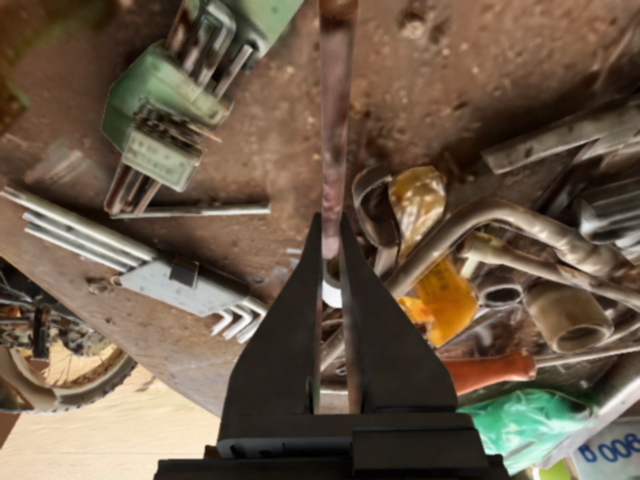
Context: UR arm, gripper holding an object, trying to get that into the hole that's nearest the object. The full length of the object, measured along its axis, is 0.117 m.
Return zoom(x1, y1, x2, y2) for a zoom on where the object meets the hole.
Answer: zoom(280, 210, 380, 310)
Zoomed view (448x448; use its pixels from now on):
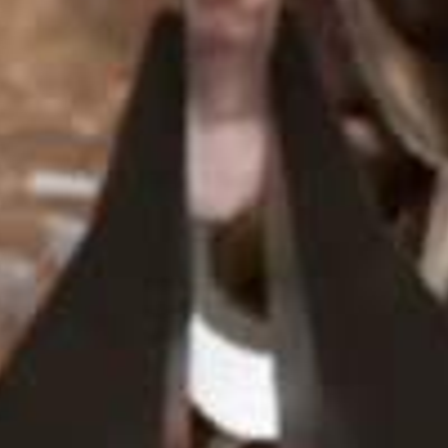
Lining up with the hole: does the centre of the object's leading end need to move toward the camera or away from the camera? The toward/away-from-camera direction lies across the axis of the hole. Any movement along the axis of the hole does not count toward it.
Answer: Toward
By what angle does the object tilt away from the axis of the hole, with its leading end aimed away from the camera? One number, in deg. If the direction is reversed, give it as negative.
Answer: -4
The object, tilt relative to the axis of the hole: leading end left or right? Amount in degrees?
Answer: 0°
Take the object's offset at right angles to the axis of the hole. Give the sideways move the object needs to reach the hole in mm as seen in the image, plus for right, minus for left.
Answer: +6.9 mm
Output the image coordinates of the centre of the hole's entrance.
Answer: (281, 254)
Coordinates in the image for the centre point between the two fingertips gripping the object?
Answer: (230, 59)
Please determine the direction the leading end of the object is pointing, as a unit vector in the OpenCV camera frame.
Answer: [0.01, 0.42, 0.91]
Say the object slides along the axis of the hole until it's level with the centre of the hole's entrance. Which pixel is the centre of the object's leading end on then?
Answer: (221, 208)
